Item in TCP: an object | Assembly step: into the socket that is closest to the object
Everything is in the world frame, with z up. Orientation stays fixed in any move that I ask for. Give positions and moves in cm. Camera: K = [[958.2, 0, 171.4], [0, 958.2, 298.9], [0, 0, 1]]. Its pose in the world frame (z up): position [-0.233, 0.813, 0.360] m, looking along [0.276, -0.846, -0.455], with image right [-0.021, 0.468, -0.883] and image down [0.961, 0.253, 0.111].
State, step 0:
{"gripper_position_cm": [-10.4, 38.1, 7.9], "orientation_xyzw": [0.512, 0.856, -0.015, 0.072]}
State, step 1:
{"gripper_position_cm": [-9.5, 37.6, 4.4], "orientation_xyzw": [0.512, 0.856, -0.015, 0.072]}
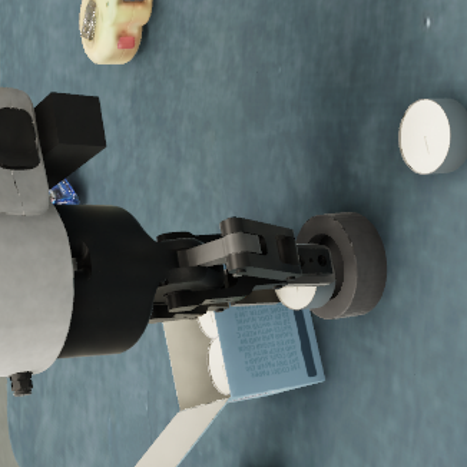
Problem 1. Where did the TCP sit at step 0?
[-10.4, 38.1, 7.9]

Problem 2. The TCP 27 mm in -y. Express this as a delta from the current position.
[0.0, -2.7, 0.0]
